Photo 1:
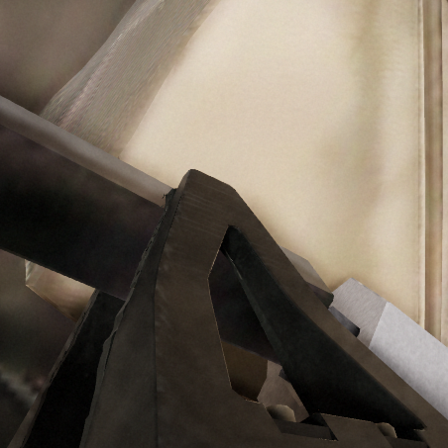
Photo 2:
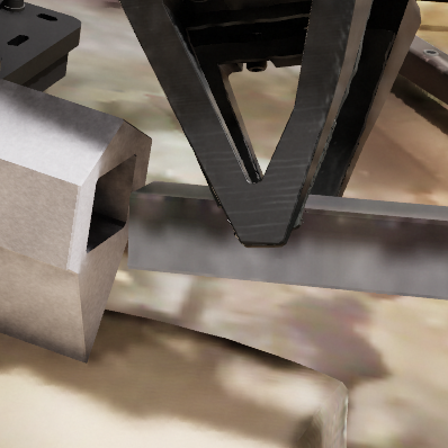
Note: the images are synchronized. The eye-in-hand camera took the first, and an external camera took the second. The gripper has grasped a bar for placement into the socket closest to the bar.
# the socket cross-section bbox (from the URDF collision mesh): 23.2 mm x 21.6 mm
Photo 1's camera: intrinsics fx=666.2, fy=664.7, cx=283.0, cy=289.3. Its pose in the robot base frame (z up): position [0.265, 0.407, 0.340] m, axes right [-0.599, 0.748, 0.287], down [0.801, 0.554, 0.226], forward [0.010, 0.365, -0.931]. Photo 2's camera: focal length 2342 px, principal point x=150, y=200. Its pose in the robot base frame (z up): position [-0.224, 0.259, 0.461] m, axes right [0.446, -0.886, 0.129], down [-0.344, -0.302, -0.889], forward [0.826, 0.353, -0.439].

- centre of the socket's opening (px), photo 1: x=317, y=353
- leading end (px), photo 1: x=295, y=311
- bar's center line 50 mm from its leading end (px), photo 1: x=108, y=222
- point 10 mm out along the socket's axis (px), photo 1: x=287, y=332
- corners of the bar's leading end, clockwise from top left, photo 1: x=306, y=258, x=335, y=297, x=282, y=368, x=259, y=323
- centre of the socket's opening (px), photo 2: x=111, y=203
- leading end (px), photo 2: x=141, y=224
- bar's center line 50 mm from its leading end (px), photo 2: x=331, y=241
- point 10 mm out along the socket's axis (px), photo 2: x=145, y=214
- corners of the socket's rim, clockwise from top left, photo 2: x=96, y=179, x=137, y=152, x=125, y=226, x=85, y=254
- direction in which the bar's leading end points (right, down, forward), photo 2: [-0.95, -0.08, 0.30]
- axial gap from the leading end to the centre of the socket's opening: 11.5 mm
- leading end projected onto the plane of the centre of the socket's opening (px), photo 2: x=102, y=210
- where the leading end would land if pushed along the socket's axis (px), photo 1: x=329, y=336

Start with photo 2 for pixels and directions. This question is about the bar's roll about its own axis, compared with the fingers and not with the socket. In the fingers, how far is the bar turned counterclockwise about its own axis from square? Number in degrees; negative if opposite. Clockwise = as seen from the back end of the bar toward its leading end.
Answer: 23

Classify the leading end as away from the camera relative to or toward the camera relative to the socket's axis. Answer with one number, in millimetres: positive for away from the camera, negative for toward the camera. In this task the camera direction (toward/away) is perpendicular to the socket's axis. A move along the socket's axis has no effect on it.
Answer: -4.5

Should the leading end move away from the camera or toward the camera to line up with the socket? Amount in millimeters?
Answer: away, 4.5 mm

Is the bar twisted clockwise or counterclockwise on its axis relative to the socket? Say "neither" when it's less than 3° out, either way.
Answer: clockwise

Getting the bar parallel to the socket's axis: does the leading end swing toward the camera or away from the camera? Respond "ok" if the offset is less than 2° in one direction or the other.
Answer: away

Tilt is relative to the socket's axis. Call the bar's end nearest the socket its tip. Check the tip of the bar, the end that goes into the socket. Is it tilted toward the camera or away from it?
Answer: Toward the camera

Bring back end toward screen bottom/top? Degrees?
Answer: Toward screen bottom, 13°

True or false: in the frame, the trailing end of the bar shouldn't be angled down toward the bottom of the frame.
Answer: False
